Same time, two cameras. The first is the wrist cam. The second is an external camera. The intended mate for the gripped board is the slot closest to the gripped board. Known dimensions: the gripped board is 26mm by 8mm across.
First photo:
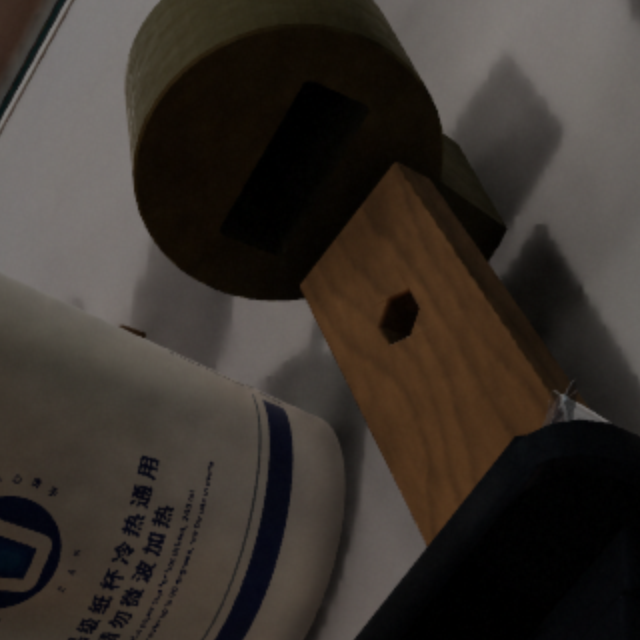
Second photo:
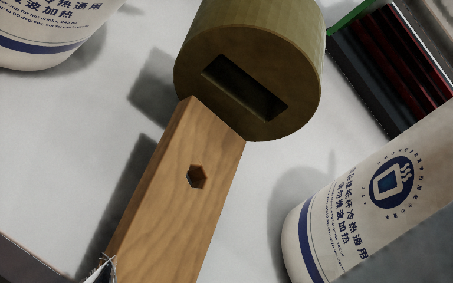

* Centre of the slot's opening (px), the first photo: (293, 170)
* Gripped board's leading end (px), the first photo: (363, 232)
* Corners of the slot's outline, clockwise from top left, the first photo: (306, 78), (371, 107), (281, 257), (216, 233)
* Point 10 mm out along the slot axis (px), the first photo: (303, 201)
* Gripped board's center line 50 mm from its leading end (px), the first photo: (491, 449)
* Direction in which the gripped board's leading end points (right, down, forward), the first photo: [-0.38, -0.51, 0.77]
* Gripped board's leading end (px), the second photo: (213, 121)
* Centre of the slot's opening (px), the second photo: (244, 90)
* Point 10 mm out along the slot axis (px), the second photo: (239, 110)
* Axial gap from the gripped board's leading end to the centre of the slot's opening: 0.8 cm
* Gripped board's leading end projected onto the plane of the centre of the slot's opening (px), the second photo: (218, 105)
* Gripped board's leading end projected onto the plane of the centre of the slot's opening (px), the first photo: (353, 206)
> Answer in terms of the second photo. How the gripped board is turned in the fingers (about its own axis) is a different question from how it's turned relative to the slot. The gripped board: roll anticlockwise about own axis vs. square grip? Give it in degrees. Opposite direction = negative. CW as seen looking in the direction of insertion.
-5
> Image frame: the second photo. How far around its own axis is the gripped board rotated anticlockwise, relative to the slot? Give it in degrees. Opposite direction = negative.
-7
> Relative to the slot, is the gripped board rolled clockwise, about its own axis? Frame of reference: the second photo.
Yes
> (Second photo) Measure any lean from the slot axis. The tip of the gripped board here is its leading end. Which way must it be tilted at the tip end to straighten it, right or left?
left
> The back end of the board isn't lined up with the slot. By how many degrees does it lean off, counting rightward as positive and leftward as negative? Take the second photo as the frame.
-5°
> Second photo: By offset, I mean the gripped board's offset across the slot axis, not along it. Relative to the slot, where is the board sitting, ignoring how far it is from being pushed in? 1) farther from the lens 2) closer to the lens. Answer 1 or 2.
1
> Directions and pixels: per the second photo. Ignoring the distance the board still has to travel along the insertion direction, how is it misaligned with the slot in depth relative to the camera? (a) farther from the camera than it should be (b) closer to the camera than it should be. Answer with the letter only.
a
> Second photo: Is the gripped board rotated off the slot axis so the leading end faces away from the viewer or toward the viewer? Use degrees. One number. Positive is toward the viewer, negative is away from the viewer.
8
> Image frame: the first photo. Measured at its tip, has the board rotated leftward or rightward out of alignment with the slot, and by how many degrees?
Leftward, 6°
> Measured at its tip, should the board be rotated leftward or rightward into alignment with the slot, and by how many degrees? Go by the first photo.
Rightward, 6°
